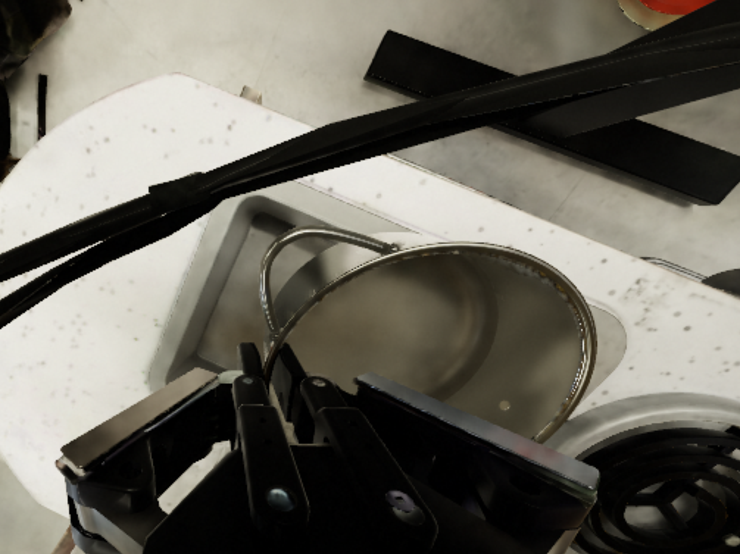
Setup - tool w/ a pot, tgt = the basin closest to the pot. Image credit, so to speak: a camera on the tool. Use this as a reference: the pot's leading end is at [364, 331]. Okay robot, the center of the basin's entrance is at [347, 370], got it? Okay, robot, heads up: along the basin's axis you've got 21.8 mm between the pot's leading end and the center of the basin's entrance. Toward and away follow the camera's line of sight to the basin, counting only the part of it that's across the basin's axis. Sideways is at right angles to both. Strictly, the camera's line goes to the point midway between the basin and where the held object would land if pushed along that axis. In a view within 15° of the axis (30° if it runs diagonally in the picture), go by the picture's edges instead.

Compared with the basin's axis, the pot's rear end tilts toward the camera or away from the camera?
Away
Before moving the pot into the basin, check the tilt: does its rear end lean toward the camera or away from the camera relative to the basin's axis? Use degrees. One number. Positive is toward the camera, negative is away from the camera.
-10.3
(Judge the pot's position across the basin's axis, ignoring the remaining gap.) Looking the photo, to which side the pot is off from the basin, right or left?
Right
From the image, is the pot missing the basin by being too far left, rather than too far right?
No
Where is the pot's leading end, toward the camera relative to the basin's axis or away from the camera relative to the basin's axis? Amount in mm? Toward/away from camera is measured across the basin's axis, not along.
Toward, 29 mm
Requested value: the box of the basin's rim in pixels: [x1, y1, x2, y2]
[160, 188, 607, 522]
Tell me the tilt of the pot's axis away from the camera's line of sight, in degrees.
32.5 deg
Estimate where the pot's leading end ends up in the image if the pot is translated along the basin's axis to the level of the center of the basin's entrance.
[356, 320]
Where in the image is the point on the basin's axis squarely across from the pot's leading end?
[355, 385]
